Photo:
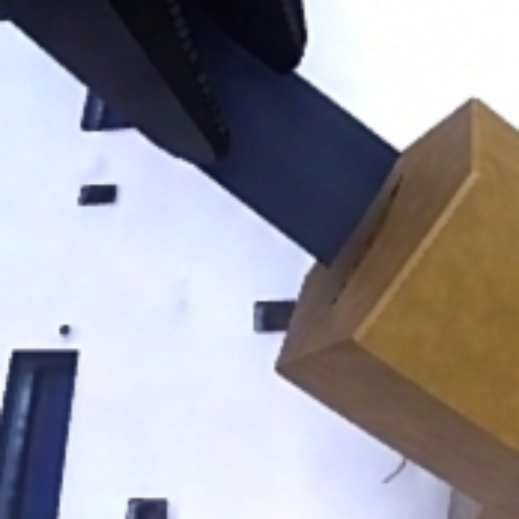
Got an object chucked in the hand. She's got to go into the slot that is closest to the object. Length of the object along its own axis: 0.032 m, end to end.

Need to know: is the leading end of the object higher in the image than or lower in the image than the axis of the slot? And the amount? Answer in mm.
higher, 1.7 mm
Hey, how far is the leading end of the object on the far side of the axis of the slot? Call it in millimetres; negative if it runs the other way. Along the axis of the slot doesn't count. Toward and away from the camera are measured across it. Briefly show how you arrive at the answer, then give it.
Leading end at [370, 206], slot at [375, 232]
Gap along the axis ≈ 2.1 mm
Pushed straight in, it lands at [386, 218]
Its miss has a component of 1.1 px toward the camera
Scale that way ≈ 2.56 px/mm
Offset = 1.1 / 2.56 = 0.4 mm
Answer: -0.4
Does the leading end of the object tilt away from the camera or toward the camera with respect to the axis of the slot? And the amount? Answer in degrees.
toward, 6 degrees
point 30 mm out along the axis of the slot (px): [121, 44]
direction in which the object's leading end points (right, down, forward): [0.79, 0.61, -0.06]
